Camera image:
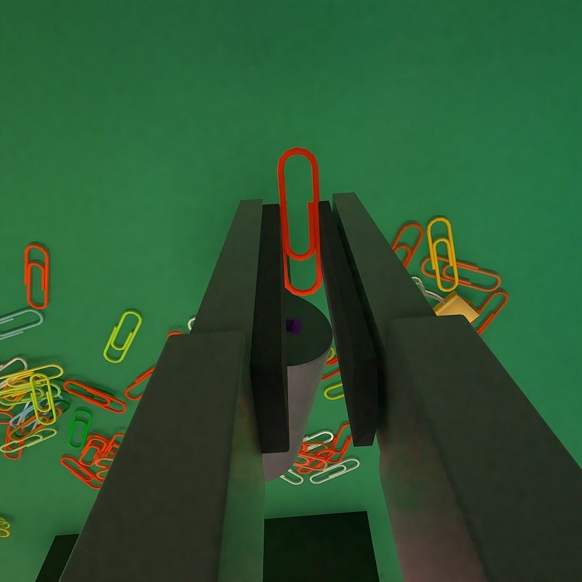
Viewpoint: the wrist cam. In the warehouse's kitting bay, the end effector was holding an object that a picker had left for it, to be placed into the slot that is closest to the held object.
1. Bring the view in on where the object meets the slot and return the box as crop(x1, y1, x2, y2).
crop(150, 180, 490, 520)
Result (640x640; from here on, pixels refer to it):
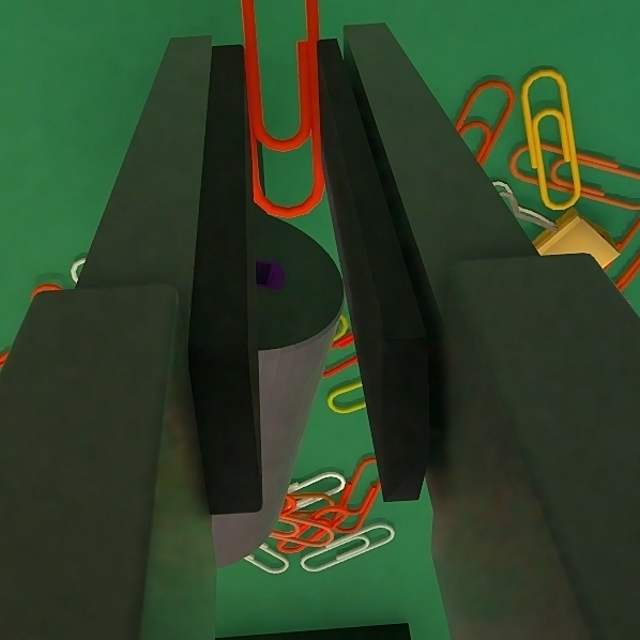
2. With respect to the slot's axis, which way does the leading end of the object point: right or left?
Right
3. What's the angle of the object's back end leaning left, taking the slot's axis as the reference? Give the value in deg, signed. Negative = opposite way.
16
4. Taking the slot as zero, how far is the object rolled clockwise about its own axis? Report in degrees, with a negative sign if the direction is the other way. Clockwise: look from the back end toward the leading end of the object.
6
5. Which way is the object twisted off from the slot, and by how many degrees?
Clockwise, 6°
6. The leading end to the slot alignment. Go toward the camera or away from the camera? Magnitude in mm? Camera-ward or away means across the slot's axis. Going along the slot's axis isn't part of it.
Away, 7.6 mm
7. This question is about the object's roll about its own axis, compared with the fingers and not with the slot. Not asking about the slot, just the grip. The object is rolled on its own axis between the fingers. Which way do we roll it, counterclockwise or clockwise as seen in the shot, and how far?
Counterclockwise, 7°
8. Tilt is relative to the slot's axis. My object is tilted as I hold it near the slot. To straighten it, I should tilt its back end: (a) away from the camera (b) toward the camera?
b
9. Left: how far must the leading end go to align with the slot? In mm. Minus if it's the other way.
5.4
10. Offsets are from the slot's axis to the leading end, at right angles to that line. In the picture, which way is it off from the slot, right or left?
right
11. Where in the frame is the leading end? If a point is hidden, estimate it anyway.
[288, 218]
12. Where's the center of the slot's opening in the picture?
[228, 268]
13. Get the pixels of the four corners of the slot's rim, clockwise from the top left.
[183, 250], [274, 265], [274, 286], [179, 272]
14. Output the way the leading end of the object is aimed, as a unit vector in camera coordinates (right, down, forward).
[0.07, 0.93, 0.35]
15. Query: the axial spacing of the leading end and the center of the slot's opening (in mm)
13.6 mm
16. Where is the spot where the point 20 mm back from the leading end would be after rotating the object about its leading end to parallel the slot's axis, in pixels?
[332, 37]
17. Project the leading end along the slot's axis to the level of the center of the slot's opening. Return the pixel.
[265, 318]
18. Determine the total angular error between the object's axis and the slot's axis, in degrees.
19°
